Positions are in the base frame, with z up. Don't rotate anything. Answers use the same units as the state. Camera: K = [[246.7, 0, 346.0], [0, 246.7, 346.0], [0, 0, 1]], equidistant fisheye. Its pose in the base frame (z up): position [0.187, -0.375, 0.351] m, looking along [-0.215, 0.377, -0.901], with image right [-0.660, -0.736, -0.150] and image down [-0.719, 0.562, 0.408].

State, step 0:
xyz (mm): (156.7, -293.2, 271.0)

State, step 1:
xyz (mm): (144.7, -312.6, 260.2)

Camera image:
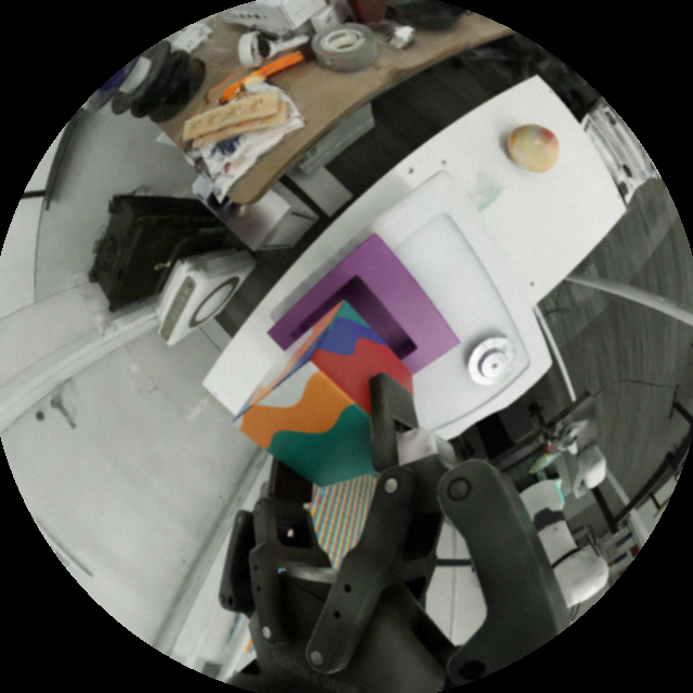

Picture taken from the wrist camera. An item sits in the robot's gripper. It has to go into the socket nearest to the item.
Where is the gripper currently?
(144.7, -312.6, 260.2)
